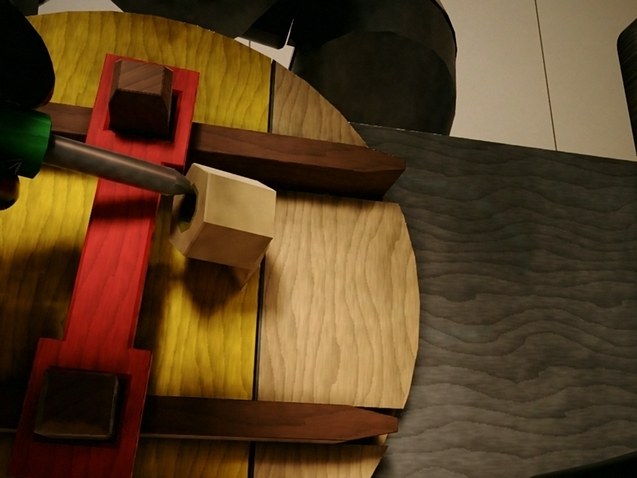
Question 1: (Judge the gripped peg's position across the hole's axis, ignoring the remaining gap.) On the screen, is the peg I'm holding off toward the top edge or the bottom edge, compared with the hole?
top
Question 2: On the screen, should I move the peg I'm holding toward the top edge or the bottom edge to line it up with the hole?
bottom
